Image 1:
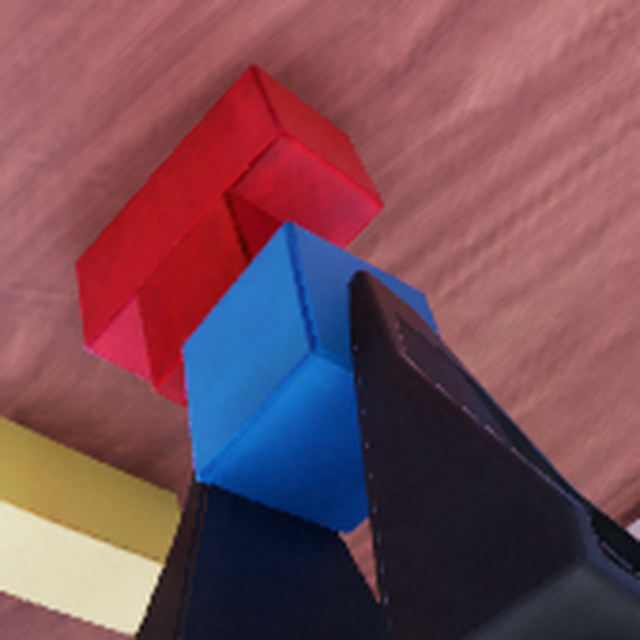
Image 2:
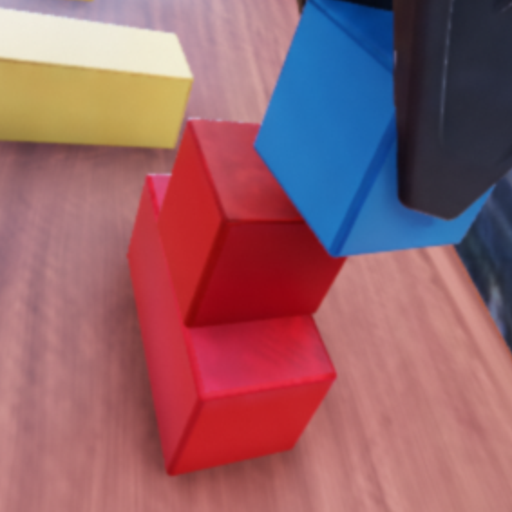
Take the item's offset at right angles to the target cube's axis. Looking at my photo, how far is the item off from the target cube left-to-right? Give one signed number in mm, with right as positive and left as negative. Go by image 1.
+8 mm
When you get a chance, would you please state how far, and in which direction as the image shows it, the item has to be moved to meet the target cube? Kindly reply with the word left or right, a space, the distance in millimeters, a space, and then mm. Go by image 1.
left 8 mm
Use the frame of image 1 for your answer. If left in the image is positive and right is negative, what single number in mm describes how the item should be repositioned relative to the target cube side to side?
+8 mm
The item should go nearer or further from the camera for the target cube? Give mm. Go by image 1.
Further, 14 mm.
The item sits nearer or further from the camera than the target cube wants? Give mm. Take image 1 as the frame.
Nearer, 14 mm.
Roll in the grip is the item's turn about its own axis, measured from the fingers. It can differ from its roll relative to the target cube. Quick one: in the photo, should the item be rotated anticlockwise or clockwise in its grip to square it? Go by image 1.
It should be rotated clockwise in its grip.
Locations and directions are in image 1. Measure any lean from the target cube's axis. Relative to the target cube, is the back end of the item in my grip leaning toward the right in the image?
No
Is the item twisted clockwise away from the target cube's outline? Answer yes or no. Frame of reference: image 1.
No
